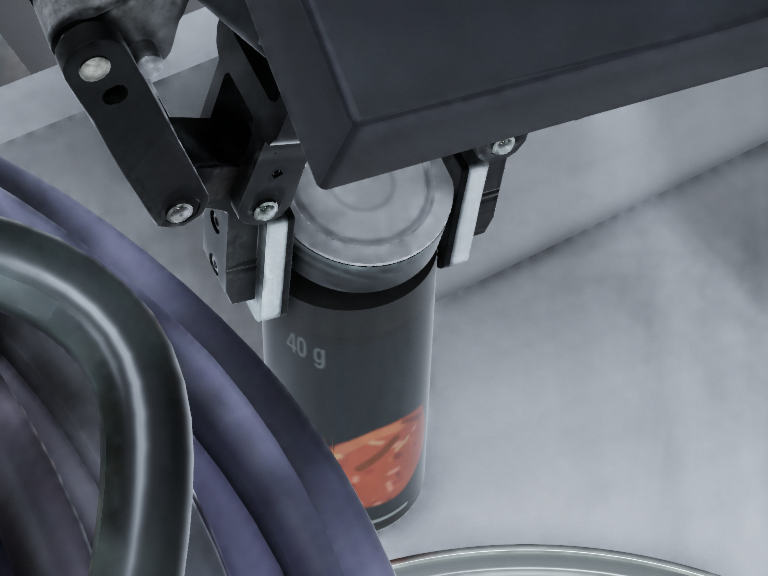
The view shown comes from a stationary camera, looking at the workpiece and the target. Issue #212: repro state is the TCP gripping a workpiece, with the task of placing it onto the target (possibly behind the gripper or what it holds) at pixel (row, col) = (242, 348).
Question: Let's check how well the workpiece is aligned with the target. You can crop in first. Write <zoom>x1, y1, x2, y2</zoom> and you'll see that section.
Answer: <zoom>140, 30, 530, 420</zoom>
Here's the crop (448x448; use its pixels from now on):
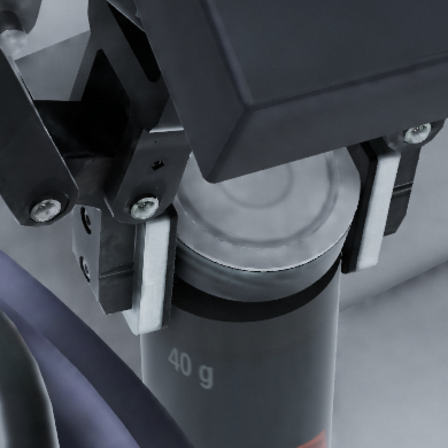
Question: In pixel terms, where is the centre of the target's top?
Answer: (238, 243)
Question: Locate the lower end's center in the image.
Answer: (244, 208)
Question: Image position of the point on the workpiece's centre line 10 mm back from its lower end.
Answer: (252, 181)
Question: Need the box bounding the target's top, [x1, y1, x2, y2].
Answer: [136, 171, 341, 321]
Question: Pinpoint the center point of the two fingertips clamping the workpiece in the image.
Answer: (235, 271)
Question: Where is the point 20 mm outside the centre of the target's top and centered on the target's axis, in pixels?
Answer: (239, 171)
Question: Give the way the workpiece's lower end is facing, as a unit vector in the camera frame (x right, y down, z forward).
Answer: [-0.16, 0.46, 0.87]
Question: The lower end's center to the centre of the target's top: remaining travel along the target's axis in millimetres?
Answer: 8.6 mm
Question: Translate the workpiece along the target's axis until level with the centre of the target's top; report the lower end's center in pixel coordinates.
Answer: (244, 239)
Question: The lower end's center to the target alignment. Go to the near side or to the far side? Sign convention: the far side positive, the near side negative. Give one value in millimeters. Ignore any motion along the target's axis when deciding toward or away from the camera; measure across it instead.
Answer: -1.3
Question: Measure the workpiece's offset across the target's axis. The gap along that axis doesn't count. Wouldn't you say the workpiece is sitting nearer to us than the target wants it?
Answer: No
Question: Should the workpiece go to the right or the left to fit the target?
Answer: It should go to the left.
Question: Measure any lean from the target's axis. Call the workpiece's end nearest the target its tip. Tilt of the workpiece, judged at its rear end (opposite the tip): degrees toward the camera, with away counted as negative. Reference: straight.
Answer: 14°
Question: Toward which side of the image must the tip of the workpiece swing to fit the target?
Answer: Right
